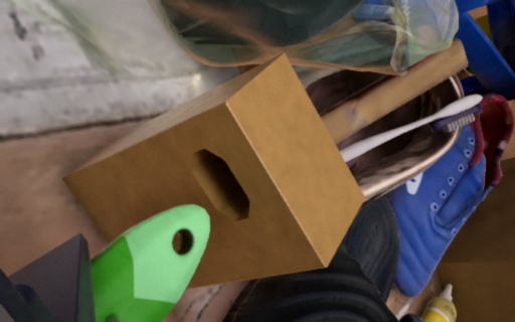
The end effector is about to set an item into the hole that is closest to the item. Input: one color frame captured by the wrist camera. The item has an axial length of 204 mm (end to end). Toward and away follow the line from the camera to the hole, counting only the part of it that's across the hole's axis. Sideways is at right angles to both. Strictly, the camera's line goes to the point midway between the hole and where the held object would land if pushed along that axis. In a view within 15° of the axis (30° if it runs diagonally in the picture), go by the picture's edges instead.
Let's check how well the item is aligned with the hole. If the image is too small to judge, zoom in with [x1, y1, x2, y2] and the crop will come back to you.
[60, 100, 280, 320]
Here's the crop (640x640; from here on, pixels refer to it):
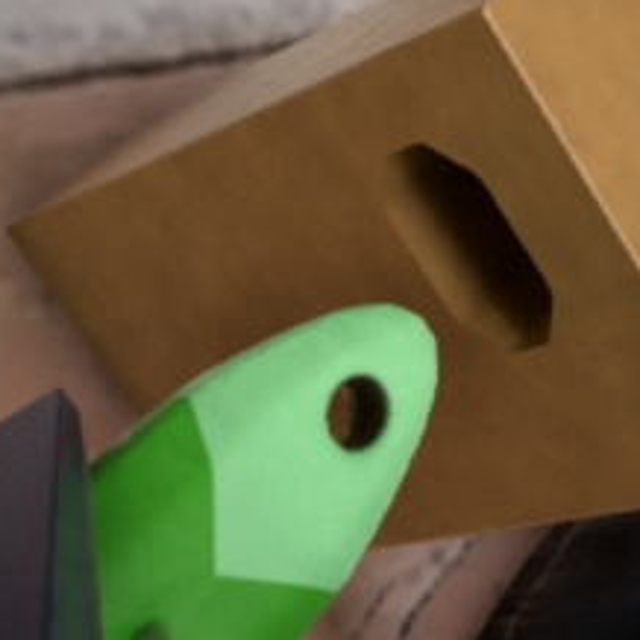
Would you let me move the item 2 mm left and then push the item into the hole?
Not yet. Swing the item's rear end 7° to the near side, pivoting on its leading end. Then make that move, and push it straight in.
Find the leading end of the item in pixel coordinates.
(417, 326)
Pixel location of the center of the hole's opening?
(467, 250)
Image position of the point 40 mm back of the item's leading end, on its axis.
(173, 580)
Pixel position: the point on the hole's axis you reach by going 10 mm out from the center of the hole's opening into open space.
(423, 297)
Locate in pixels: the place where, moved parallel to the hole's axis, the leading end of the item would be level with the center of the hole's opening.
(479, 260)
